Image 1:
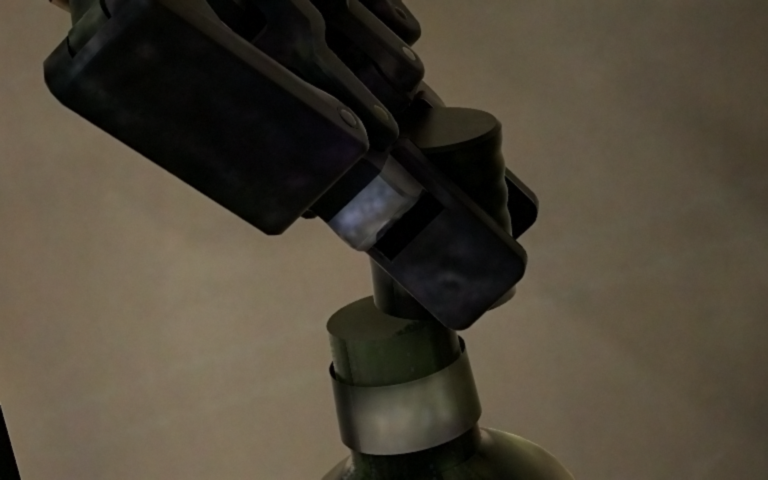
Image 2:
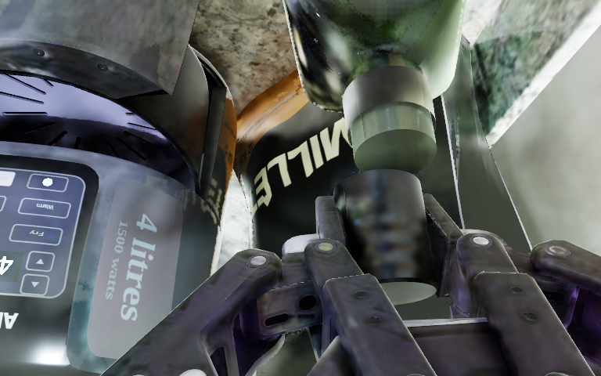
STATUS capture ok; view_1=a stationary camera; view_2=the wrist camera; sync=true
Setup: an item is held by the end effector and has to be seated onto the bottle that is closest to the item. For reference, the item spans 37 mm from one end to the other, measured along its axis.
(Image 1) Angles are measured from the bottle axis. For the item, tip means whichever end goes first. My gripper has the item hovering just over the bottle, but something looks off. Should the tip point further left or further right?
Further right.
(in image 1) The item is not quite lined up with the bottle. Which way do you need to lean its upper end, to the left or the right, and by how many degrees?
To the left, 5°
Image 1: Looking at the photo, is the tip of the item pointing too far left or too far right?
It's pointing too far left.
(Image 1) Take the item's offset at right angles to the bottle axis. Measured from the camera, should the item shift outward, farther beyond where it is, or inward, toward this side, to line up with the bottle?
Outward
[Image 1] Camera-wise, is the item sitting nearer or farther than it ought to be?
nearer
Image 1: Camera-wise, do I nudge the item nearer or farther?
farther
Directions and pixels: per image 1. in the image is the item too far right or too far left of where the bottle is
too far right
